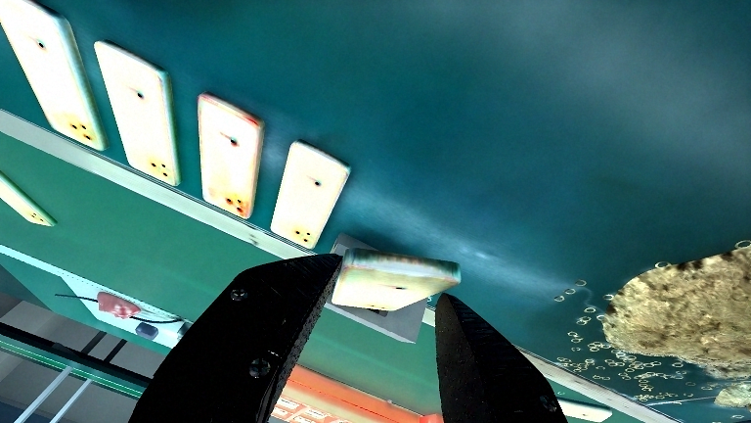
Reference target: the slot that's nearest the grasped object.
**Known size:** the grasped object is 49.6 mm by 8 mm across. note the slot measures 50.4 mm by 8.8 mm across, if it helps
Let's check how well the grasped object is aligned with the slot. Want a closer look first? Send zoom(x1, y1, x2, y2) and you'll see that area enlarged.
zoom(280, 193, 510, 423)
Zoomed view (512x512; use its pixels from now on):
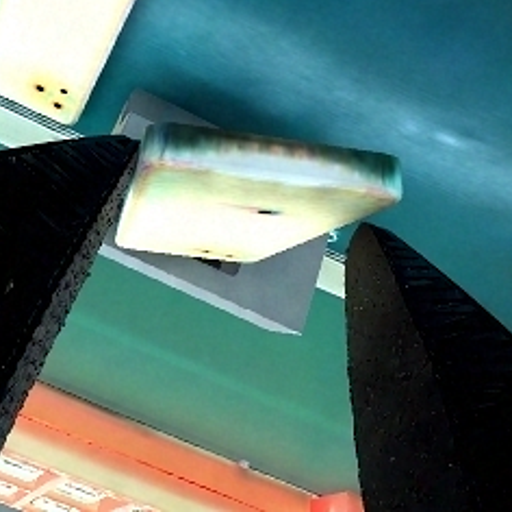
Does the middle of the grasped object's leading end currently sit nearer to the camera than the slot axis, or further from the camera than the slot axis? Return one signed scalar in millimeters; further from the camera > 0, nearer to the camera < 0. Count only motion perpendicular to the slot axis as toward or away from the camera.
+0.6
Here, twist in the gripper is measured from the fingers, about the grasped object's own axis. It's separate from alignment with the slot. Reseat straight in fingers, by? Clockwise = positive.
+12.1°
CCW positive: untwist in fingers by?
-12.1°
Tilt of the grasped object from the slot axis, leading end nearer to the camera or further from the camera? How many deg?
6.6 degrees further
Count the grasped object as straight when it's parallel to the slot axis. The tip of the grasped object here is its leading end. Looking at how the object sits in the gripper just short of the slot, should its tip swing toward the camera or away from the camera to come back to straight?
Its tip should swing 6.6° toward the camera.
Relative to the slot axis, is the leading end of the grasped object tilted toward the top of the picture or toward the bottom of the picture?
down
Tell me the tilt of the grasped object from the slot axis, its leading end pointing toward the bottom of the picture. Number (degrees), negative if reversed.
+4.7
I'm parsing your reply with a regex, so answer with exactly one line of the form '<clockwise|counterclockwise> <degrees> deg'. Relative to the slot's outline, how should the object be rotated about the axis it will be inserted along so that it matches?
clockwise 15.7 deg
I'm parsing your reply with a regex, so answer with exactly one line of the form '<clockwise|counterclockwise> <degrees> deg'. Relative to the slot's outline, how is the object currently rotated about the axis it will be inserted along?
counterclockwise 15.7 deg
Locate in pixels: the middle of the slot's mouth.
(178, 237)
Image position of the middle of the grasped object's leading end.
(186, 243)
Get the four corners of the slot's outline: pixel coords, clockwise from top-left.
(120, 196), (244, 254), (236, 278), (110, 219)
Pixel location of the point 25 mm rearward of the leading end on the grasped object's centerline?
(197, 234)
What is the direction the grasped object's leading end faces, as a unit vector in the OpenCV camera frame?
[-0.18, 0.41, 0.90]
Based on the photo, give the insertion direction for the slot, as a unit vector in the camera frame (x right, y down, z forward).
[-0.31, 0.35, 0.88]
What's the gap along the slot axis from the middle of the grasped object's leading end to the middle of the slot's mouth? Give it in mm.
Can't tell exactly at this size: roughly 0 to 23 mm. A closer look would help.
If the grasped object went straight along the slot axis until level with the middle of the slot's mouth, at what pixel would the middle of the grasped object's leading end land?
(182, 245)
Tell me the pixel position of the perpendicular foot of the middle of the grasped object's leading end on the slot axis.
(182, 236)
